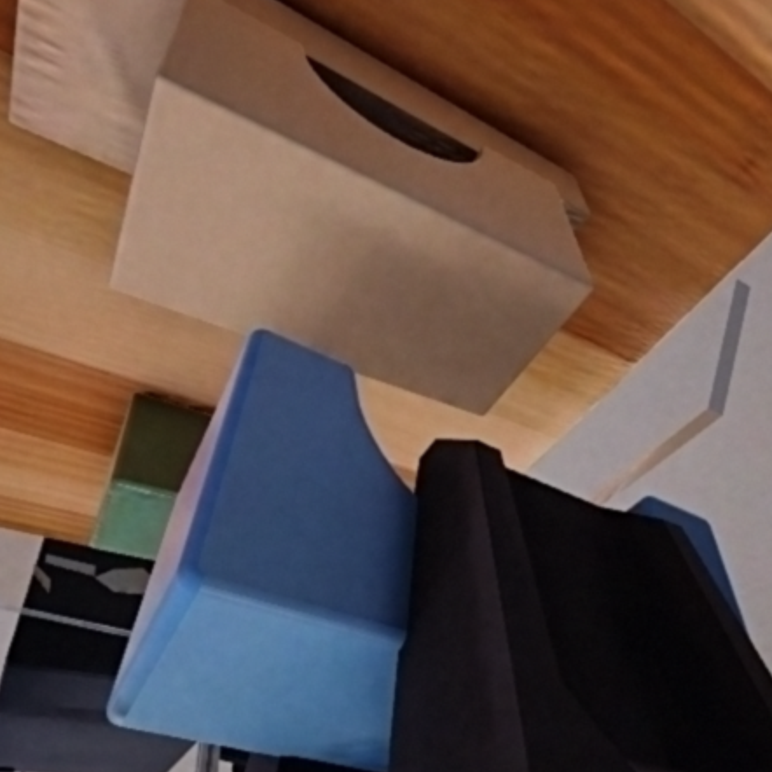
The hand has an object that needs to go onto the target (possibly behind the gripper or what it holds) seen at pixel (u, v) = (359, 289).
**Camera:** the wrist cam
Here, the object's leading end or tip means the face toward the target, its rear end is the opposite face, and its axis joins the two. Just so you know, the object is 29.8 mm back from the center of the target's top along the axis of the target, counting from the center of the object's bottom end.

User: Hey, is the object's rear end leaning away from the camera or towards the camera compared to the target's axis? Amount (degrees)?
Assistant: 3° towards
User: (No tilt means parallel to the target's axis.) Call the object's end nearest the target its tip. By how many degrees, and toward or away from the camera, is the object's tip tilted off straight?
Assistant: 3 degrees, away from the camera.
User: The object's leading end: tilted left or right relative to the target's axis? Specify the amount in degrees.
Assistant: 5° right
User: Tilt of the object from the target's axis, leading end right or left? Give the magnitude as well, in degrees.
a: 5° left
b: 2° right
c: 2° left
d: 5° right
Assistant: d
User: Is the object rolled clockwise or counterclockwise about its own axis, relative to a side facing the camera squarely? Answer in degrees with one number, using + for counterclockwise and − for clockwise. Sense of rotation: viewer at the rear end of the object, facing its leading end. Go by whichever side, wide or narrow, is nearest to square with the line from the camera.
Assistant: -32
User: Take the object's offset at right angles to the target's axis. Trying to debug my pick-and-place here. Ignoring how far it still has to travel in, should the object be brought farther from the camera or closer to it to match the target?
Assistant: Closer
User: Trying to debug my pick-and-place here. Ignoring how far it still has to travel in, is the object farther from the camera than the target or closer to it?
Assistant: Farther
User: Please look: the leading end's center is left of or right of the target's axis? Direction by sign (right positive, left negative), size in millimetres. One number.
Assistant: 9.2
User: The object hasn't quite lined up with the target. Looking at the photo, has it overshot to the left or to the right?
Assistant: It has overshot to the right.
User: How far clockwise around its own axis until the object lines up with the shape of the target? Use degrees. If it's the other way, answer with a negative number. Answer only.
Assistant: 0
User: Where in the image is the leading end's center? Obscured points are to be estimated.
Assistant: (449, 504)
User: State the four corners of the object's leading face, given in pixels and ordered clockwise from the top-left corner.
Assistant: (253, 318), (712, 518), (567, 617), (178, 491)
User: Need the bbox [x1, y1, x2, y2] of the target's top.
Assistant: [103, 69, 600, 421]
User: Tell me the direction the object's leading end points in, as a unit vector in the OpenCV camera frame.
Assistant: [0.02, -0.76, 0.65]
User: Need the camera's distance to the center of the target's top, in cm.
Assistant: 9.7 cm
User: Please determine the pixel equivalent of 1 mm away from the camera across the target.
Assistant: 6.2
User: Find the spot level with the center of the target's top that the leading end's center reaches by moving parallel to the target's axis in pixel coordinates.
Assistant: (428, 348)
